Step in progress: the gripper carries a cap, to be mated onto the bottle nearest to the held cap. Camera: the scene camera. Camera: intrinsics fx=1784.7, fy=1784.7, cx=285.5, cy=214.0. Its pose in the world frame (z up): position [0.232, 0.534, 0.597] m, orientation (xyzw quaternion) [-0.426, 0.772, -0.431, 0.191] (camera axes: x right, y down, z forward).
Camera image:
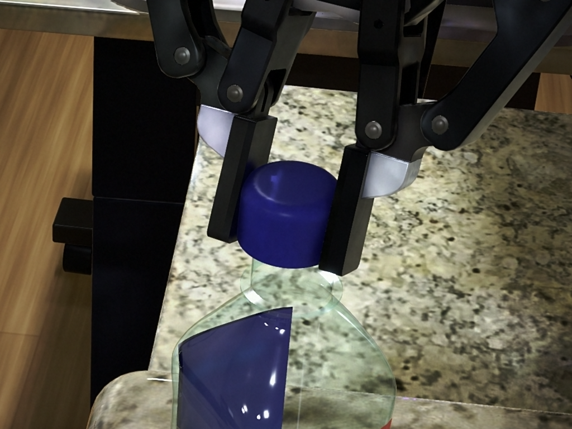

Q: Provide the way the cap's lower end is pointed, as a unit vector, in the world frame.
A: [0.02, -0.01, -1.00]
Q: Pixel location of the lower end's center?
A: (288, 238)
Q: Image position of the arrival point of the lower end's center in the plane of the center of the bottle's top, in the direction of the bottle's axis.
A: (287, 250)
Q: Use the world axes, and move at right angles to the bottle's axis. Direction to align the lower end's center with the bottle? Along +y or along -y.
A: -y
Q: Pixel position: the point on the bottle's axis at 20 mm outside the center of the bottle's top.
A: (300, 192)
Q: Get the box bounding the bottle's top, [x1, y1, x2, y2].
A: [252, 223, 337, 272]
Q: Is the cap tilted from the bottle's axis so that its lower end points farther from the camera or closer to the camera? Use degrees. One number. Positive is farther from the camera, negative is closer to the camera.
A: +1
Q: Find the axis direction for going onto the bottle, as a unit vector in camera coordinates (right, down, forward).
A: [-0.07, 0.83, 0.56]
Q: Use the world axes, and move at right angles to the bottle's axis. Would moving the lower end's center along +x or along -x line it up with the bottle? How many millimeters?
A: -x, 0.2 mm
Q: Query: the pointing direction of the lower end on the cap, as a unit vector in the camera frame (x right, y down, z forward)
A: [-0.08, 0.82, 0.57]
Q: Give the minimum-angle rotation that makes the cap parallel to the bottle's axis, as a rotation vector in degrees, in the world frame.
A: [0, 1, 0]
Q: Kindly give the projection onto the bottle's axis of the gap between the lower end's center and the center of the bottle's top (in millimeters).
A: 4.3 mm
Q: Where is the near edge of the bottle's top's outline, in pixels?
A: (292, 272)
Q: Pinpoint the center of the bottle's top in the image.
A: (295, 247)
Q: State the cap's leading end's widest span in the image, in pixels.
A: 104 px
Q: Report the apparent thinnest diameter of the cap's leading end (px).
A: 60 px
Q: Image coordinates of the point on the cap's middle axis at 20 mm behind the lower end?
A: (293, 183)
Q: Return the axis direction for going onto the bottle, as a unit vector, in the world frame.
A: [0.00, 0.00, -1.00]
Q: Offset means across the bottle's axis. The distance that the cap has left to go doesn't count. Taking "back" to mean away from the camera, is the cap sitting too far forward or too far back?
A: too far forward
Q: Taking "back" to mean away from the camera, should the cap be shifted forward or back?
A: back
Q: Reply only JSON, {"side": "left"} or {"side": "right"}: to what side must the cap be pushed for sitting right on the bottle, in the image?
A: {"side": "right"}
